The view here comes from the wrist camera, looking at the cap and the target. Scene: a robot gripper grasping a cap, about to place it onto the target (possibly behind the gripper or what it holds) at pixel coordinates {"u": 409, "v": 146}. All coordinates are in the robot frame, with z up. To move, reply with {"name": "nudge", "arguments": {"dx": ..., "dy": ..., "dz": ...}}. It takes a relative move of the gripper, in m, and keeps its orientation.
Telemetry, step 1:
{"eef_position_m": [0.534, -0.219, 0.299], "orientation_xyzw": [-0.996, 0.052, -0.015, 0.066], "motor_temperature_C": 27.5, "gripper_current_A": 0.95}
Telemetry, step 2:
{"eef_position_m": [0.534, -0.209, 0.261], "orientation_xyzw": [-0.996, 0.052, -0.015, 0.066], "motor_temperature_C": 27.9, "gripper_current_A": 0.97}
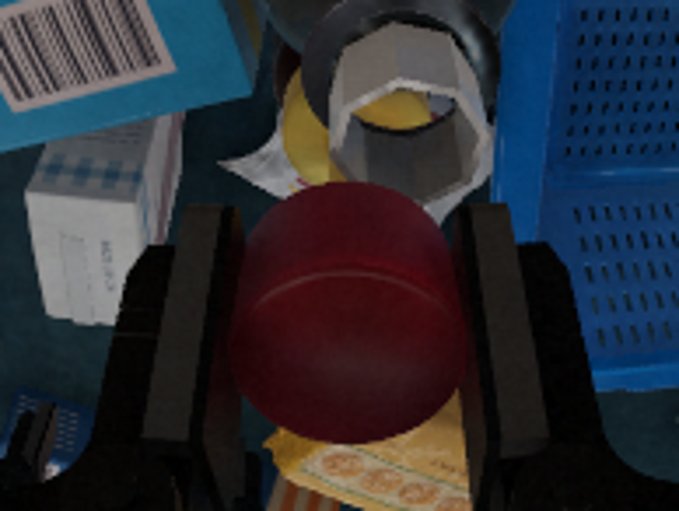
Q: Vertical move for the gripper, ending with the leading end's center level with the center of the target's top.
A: {"name": "nudge", "arguments": {"dx": 0.000, "dy": 0.000, "dz": -0.017}}

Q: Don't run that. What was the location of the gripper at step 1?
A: [0.534, -0.219, 0.299]

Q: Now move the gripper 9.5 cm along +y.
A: {"name": "nudge", "arguments": {"dx": 0.000, "dy": 0.095, "dz": 0.000}}
